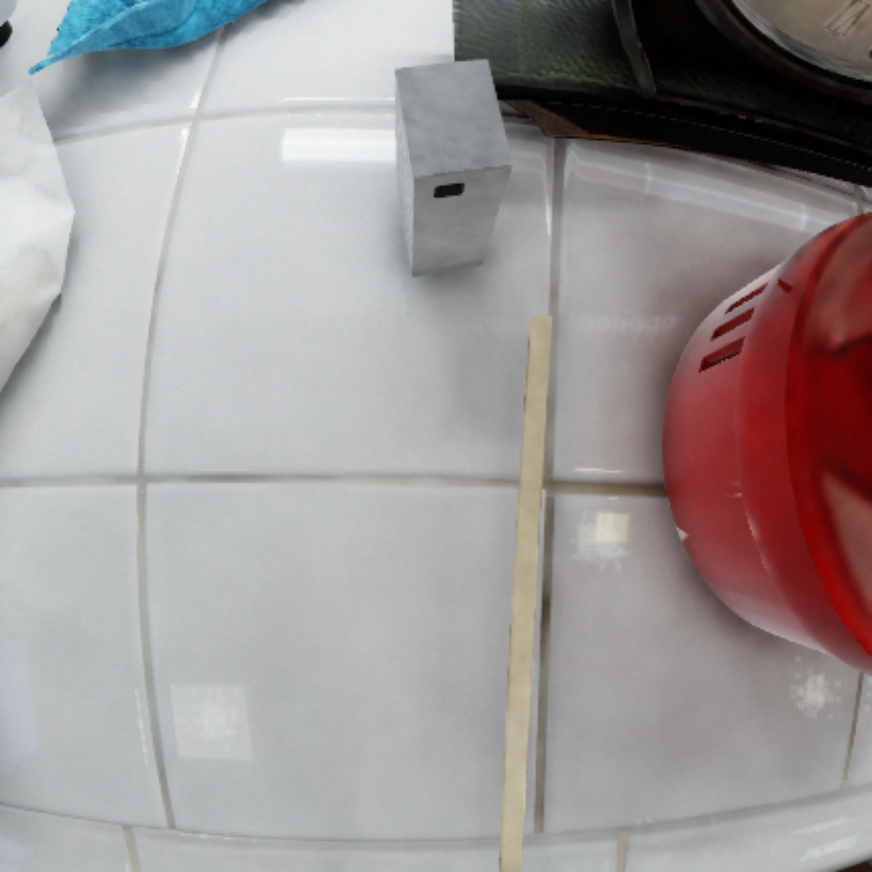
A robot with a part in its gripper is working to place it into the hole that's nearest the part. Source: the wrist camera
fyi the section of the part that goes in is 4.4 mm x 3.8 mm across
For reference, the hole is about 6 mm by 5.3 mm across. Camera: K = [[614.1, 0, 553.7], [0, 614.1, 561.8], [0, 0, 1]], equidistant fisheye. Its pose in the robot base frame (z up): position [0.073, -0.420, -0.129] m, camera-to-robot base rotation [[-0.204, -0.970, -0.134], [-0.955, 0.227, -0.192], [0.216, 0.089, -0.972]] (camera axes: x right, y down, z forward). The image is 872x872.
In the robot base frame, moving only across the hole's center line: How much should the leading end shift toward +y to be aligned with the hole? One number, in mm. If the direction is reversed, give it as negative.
14.1
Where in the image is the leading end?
[541, 318]
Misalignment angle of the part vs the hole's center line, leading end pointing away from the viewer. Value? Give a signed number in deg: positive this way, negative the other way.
6
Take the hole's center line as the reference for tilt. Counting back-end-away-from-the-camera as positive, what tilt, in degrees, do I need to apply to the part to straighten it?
6 degrees
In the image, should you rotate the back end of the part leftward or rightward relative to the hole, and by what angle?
Rightward, 15°
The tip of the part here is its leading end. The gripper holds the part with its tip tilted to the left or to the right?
The tip is tilted to the right.
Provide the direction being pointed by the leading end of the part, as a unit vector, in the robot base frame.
[0.96, -0.28, -0.05]
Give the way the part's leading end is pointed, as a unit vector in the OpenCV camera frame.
[0.06, -1.00, -0.02]
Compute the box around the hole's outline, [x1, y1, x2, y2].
[433, 182, 465, 198]
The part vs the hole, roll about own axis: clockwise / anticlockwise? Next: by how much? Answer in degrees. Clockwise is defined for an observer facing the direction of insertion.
Can't tell exactly from this view: probably between 20° clockwise and 23° anticlockwise. A closer look or another angle would help.
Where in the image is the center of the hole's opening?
[449, 190]
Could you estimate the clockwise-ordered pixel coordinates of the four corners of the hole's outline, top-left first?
[434, 186], [465, 182], [463, 194], [433, 198]
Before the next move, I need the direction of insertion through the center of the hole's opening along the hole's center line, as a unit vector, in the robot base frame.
[1.00, 0.00, 0.00]
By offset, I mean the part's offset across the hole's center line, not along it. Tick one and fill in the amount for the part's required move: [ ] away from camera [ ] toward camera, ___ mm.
Toward camera, 8.9 mm
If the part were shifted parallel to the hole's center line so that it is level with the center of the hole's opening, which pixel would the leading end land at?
[514, 196]
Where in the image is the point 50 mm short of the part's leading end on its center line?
[525, 567]
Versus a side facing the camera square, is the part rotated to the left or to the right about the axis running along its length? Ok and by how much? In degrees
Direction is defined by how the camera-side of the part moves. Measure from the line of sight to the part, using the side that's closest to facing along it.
Can't tell exactly from this view: probably between 29° left and 14° right. A closer look or another angle would help.
